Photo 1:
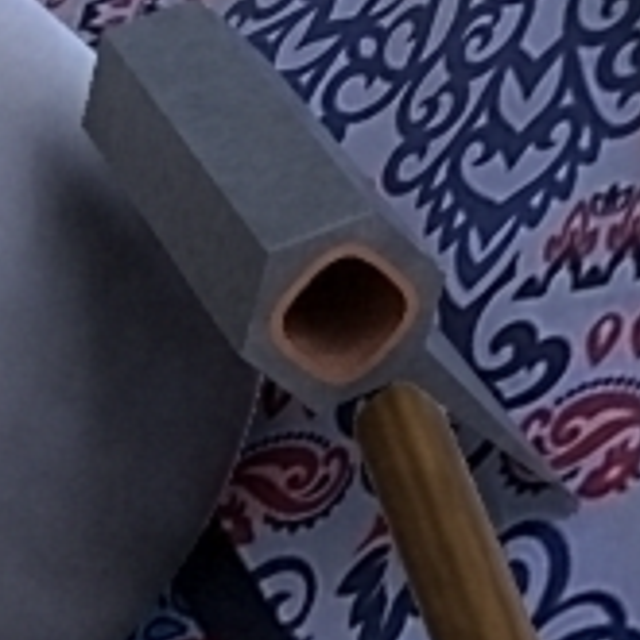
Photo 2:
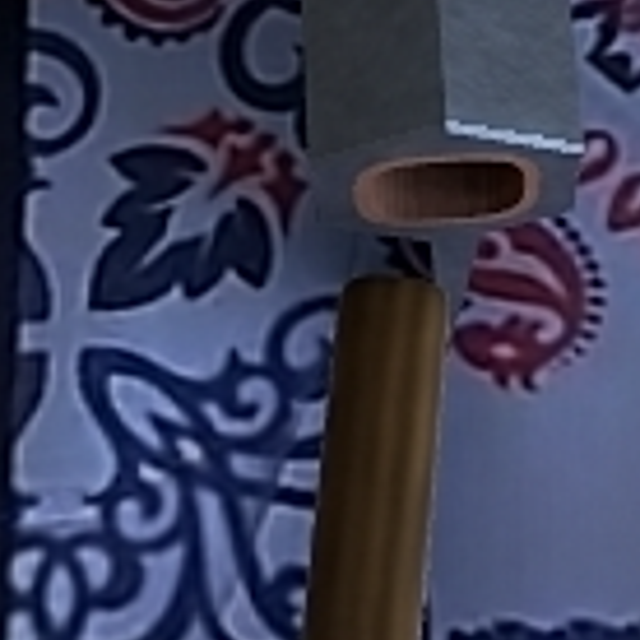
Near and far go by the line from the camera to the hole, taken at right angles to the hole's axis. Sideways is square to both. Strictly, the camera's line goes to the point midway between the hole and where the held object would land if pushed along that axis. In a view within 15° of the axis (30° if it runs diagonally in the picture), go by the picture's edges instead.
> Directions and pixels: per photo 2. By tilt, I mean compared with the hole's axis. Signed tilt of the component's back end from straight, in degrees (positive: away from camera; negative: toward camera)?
-4°
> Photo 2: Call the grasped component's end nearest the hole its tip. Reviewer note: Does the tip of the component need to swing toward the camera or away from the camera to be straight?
The tip needs to swing 4° toward the camera.
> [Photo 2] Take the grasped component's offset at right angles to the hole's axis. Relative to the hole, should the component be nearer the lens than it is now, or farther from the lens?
Nearer
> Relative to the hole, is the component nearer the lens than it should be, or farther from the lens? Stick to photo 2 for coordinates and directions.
Farther
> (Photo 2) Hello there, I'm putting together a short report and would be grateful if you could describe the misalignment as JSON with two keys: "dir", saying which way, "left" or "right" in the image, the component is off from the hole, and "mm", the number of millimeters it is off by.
{"dir": "left", "mm": 4}
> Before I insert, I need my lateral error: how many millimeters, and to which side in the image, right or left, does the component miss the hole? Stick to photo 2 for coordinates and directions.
4 mm, left
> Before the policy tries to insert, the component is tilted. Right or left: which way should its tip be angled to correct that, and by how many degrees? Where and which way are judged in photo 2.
Left, 8 degrees
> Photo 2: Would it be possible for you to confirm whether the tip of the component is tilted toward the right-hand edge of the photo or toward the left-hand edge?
It is tilted toward the right-hand edge.
